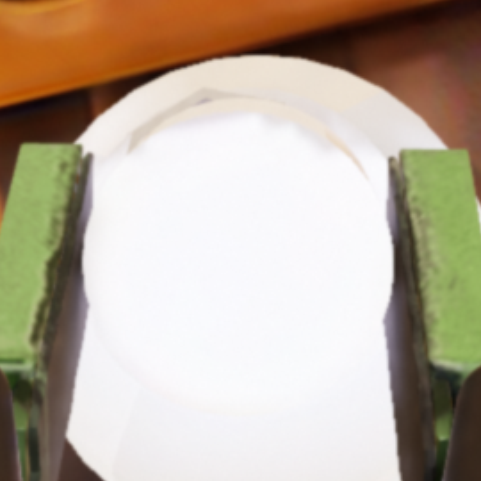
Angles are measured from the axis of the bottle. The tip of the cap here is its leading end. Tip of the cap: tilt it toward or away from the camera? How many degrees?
Toward, 24°
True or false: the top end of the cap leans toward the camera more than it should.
True
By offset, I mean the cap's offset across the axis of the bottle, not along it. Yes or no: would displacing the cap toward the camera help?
No
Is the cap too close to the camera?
Yes.
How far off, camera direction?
8.8 mm too close to the camera.
